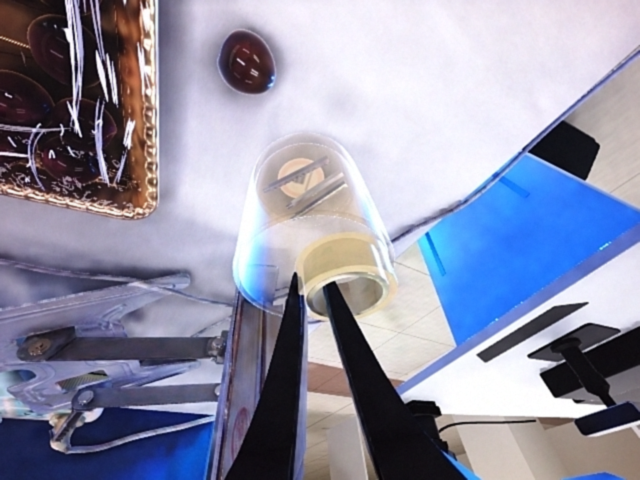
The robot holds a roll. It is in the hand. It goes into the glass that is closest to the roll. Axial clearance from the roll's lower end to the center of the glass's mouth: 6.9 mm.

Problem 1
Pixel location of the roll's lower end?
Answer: [340, 264]

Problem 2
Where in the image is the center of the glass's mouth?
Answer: [315, 274]

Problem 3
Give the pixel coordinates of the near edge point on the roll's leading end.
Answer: [337, 232]

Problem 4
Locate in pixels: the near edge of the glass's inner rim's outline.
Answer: [303, 216]

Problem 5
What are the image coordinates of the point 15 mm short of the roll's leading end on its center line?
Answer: [346, 292]

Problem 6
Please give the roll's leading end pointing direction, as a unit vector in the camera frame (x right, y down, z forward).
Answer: [-0.12, -0.72, 0.69]

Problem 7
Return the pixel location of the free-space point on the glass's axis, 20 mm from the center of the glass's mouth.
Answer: [319, 309]

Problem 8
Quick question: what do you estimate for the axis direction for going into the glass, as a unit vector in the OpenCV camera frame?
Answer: [-0.09, -0.68, 0.73]

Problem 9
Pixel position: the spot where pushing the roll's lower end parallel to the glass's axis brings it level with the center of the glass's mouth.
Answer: [338, 253]

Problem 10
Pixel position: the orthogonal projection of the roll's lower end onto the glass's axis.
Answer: [316, 285]

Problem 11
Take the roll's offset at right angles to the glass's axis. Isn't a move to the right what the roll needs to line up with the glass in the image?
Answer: No

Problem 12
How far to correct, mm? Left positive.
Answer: 12.4 mm

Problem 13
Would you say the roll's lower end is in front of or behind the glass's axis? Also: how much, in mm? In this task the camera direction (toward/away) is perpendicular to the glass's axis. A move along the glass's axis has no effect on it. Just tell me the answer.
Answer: In front, 12.5 mm

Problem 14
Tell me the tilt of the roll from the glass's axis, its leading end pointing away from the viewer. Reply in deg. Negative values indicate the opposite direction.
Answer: -3

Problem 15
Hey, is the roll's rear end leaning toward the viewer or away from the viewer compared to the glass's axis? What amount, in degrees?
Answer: Away, 3°
